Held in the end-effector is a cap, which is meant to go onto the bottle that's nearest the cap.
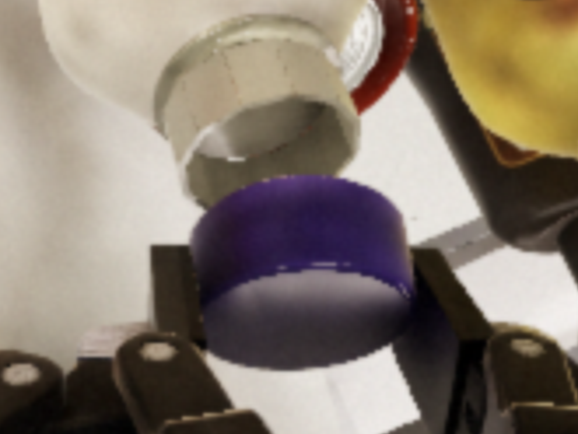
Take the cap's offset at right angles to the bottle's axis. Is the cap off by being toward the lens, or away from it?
Away from the lens, 4 mm.
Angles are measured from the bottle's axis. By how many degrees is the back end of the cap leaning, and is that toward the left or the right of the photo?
11°, toward the left.
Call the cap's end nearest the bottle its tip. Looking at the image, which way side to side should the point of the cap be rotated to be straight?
Left
